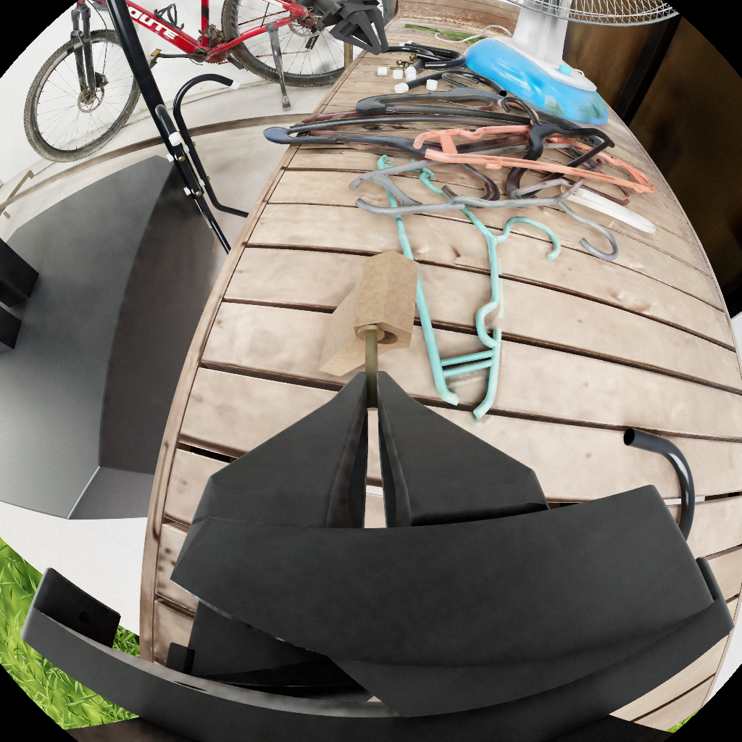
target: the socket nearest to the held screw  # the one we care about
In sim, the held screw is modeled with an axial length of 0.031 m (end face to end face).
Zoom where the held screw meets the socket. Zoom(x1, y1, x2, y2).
zoom(260, 240, 430, 410)
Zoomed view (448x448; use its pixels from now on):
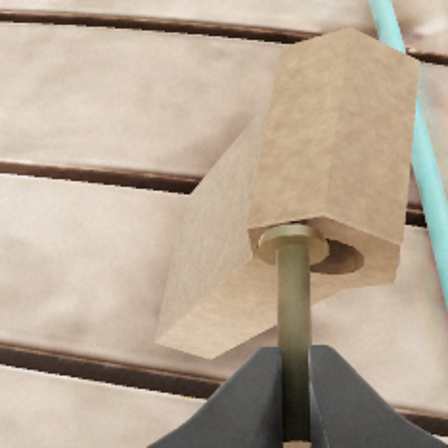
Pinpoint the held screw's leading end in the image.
(292, 233)
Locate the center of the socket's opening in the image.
(324, 257)
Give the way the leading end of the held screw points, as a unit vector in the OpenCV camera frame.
[-0.02, -0.93, 0.36]
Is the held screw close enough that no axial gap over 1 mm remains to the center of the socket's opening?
Yes
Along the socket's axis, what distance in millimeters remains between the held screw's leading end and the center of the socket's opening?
1 mm
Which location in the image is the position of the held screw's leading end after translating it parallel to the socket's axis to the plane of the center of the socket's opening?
(293, 229)
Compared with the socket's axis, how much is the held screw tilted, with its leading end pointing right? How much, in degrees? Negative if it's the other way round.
-9.3
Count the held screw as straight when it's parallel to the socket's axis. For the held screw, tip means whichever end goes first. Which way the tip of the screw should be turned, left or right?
It should be turned to the right.
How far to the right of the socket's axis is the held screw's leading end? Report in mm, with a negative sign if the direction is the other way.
-5
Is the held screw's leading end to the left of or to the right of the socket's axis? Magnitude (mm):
Left, 5 mm
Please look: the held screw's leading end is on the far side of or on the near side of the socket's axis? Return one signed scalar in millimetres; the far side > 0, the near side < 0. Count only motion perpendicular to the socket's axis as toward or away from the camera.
-7
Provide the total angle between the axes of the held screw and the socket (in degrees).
9.4 degrees
